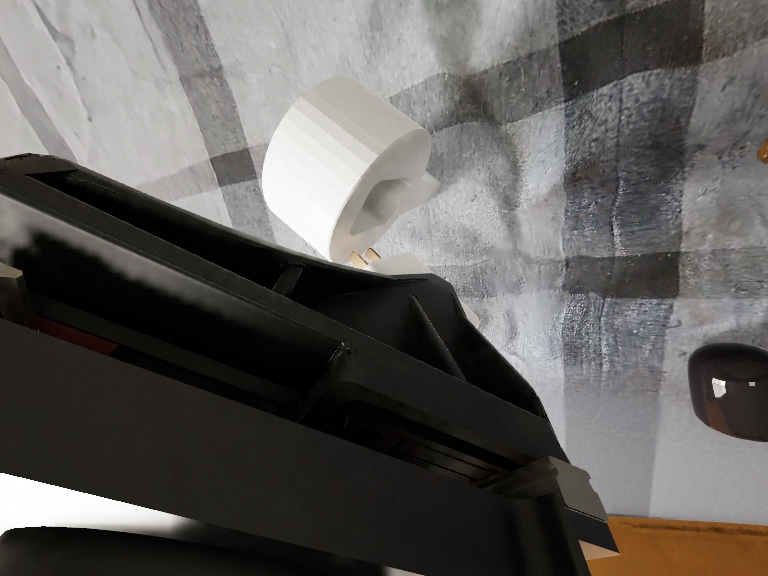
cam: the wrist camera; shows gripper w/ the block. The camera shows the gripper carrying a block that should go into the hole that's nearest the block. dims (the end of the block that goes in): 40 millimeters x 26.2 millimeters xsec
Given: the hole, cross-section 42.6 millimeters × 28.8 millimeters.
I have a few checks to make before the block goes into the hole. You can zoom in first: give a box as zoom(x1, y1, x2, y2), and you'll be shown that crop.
zoom(210, 110, 450, 350)
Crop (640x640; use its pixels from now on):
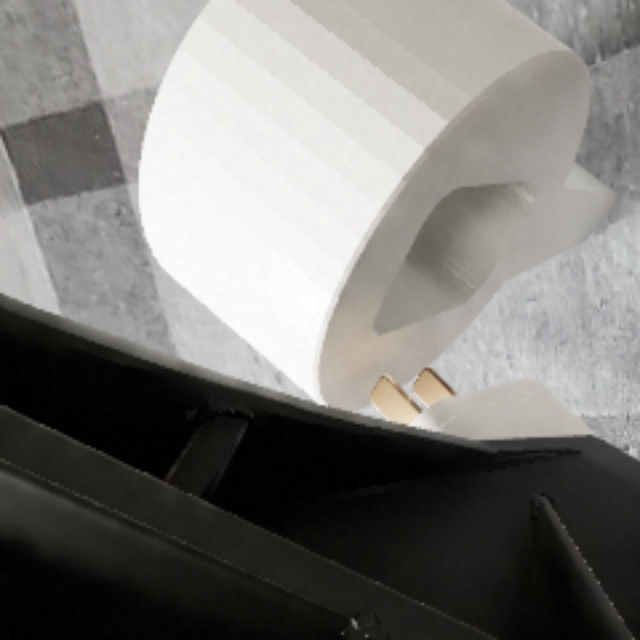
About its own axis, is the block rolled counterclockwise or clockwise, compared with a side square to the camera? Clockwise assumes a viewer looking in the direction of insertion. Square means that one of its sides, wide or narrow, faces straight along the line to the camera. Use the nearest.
Counterclockwise
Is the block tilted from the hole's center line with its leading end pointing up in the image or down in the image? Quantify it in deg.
5 degrees up
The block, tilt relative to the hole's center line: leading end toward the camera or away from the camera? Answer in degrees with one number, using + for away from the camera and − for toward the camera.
7
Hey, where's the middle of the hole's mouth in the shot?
(460, 255)
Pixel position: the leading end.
(398, 381)
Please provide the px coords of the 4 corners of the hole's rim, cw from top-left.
(440, 189), (546, 179), (473, 300), (361, 343)
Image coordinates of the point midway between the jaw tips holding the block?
(526, 493)
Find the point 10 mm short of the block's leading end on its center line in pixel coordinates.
(434, 418)
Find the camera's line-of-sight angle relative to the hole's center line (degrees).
72
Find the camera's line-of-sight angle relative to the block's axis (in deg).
67
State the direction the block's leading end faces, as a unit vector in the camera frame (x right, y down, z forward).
[-0.66, -0.71, 0.25]
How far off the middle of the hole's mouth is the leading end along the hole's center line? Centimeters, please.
0.5 cm
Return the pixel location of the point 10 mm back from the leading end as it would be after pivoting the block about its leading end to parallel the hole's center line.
(439, 415)
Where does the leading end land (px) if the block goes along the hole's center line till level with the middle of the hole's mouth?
(379, 364)
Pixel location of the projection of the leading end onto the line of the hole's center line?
(481, 272)
